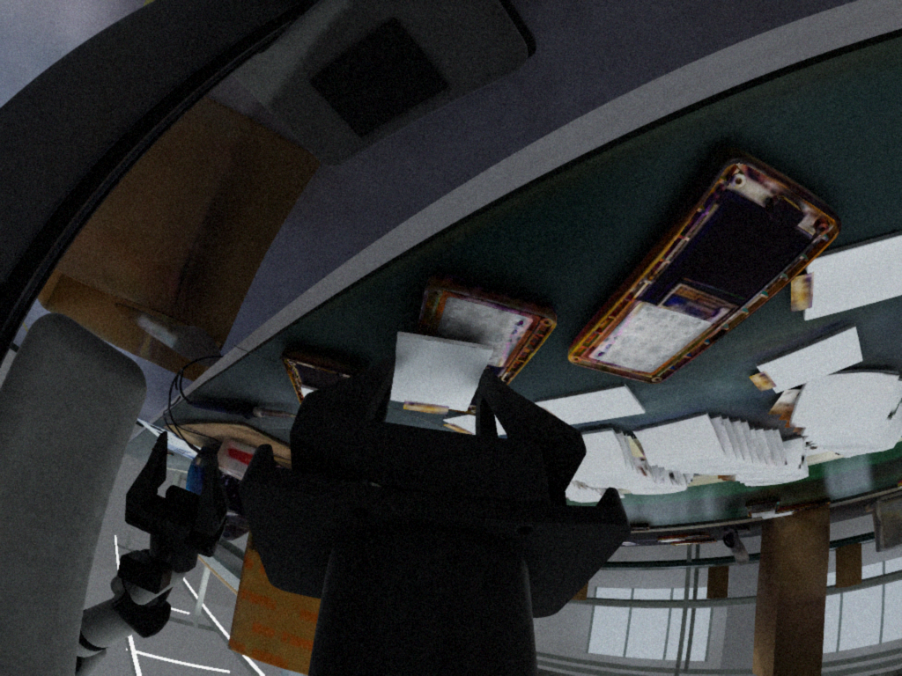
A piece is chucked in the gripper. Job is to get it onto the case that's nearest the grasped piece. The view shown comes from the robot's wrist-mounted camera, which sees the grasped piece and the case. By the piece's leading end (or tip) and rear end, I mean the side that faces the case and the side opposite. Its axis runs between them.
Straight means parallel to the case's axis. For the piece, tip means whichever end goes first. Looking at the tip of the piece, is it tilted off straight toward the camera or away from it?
Away

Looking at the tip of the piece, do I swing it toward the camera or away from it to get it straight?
Toward

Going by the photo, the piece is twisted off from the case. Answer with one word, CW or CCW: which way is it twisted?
CCW

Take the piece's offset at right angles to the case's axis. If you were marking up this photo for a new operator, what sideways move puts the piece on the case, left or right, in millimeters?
Right, 11 mm

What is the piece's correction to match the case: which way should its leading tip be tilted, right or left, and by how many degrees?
Right, 5 degrees

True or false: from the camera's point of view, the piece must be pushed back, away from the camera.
True

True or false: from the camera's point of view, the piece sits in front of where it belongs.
True

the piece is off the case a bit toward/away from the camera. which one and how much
toward, 7 mm
